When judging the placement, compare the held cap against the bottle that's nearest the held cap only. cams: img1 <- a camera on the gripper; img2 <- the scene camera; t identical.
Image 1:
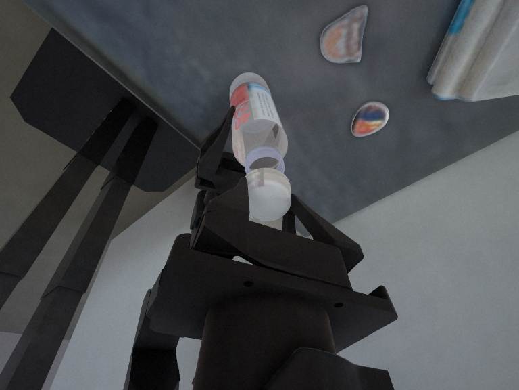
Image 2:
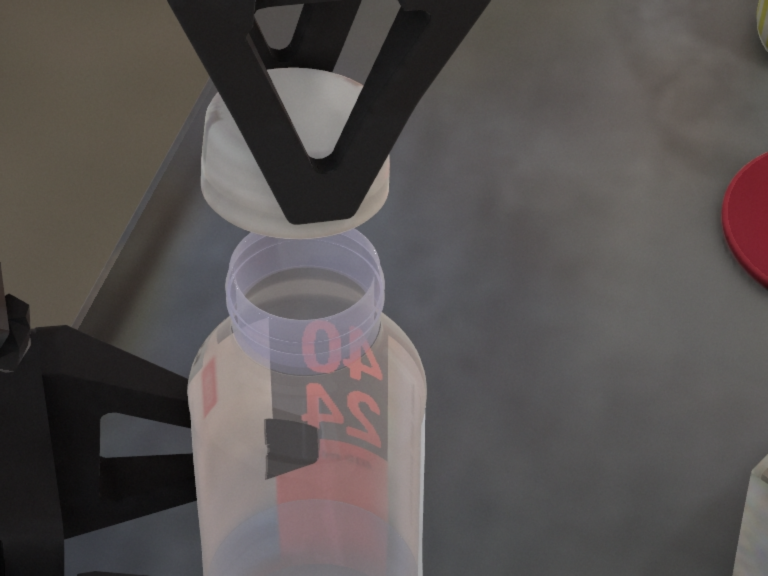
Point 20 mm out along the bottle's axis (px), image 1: (268, 186)
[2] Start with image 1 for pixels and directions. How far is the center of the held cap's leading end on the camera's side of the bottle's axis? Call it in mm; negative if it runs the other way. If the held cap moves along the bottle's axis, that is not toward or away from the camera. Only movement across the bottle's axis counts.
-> 0.7
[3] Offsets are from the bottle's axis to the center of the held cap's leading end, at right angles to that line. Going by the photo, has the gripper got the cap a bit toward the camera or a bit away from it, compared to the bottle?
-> A bit toward the camera, 0.7 mm.
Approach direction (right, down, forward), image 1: [-0.11, -0.69, 0.71]
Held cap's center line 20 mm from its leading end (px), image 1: (265, 203)
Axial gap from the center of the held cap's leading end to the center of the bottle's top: 22.3 mm
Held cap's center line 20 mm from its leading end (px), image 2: (297, 111)
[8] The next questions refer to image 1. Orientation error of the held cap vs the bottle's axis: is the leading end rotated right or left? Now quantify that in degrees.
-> Right, 5.4°
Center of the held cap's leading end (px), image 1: (265, 188)
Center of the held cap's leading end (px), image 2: (294, 188)
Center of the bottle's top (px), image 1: (265, 171)
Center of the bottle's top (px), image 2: (304, 267)
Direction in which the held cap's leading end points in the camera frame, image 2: [-0.05, 0.81, 0.59]
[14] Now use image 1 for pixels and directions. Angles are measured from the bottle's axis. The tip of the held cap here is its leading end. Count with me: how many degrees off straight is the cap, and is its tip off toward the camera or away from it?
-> 8.8 degrees, away from the camera.
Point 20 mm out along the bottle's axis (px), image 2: (303, 204)
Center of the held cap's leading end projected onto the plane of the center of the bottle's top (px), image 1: (262, 172)
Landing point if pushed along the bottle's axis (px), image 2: (297, 258)
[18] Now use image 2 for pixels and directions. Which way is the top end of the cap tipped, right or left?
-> It's tipped right.
